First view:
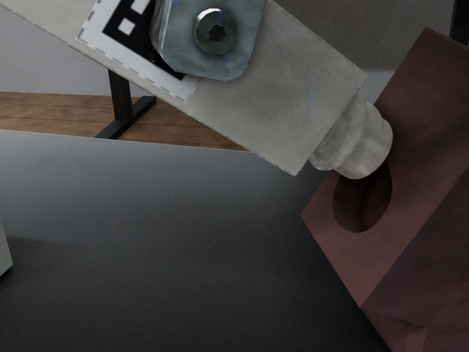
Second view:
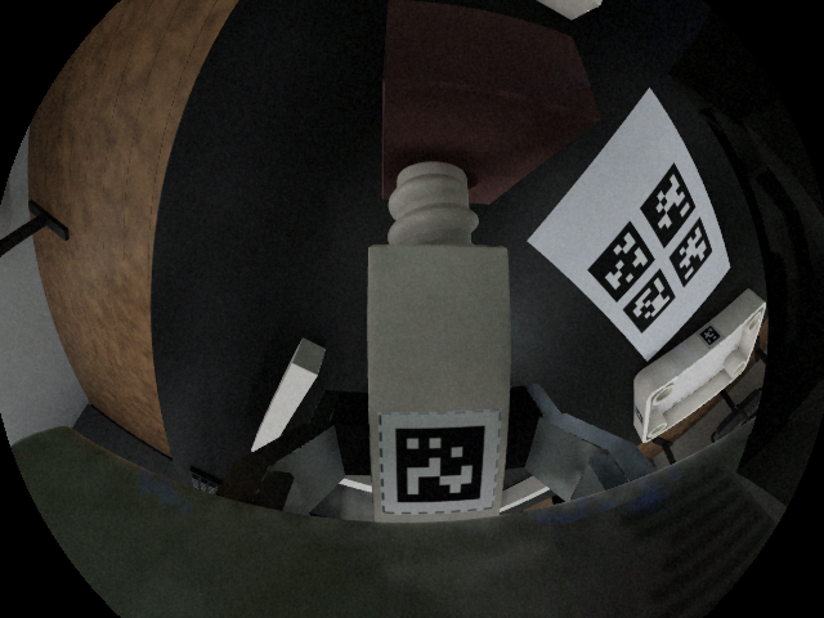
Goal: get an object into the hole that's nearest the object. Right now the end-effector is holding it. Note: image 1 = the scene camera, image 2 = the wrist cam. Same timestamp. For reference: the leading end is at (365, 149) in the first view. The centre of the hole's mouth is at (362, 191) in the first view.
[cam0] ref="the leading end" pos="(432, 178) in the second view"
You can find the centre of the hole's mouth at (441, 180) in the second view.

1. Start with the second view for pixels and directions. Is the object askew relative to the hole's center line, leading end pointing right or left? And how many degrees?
1° left
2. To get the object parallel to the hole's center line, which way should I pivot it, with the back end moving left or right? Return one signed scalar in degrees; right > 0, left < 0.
-1
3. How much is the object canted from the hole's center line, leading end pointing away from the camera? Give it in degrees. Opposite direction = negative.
7
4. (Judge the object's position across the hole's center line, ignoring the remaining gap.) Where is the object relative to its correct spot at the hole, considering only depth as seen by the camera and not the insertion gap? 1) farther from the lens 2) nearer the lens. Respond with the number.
2
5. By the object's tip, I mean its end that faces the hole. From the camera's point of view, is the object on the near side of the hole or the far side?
The near side.
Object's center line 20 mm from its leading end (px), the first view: (319, 117)
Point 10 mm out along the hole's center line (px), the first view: (337, 181)
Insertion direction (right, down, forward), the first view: [0.84, 0.31, 0.45]
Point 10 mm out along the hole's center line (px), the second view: (442, 208)
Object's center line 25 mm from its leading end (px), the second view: (434, 259)
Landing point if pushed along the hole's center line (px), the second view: (431, 166)
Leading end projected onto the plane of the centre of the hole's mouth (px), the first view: (375, 153)
